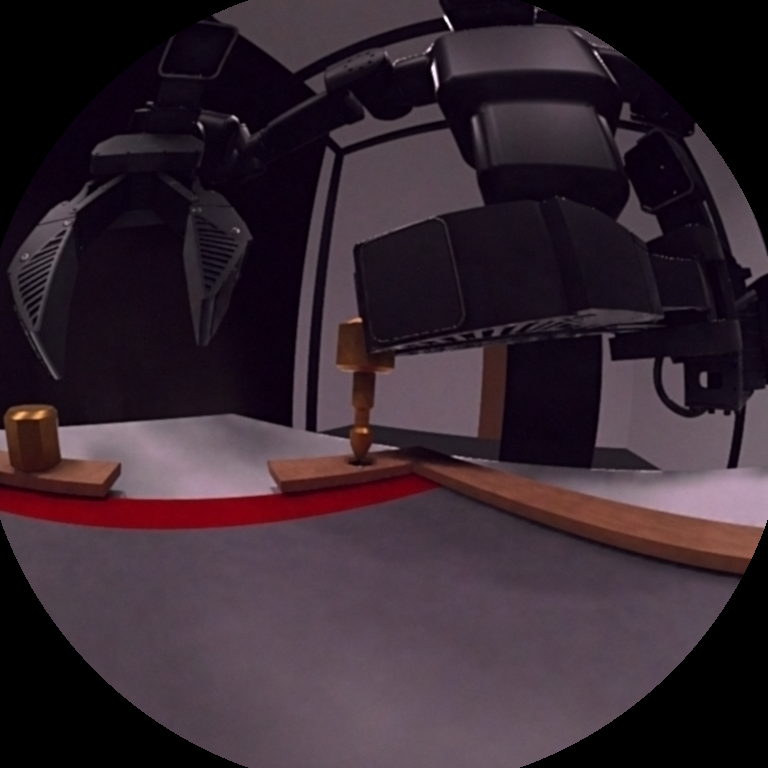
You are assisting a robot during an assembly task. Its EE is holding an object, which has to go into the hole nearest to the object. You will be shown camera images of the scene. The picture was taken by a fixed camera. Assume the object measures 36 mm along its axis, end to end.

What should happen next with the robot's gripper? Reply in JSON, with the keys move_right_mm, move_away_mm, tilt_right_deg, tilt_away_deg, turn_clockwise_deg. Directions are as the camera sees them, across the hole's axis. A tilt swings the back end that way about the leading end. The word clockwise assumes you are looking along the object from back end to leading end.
{"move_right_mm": 0.1, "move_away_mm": 0.0, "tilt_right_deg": 0, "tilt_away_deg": -1, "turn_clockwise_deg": 0}
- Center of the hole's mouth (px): (360, 461)
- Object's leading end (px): (360, 458)
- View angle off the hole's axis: 73°
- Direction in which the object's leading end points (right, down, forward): [-0.06, 1.00, 0.00]
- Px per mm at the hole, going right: 3.7
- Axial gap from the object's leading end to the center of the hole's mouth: 0.9 mm
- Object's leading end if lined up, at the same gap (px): (360, 458)
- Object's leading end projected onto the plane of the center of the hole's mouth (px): (359, 461)
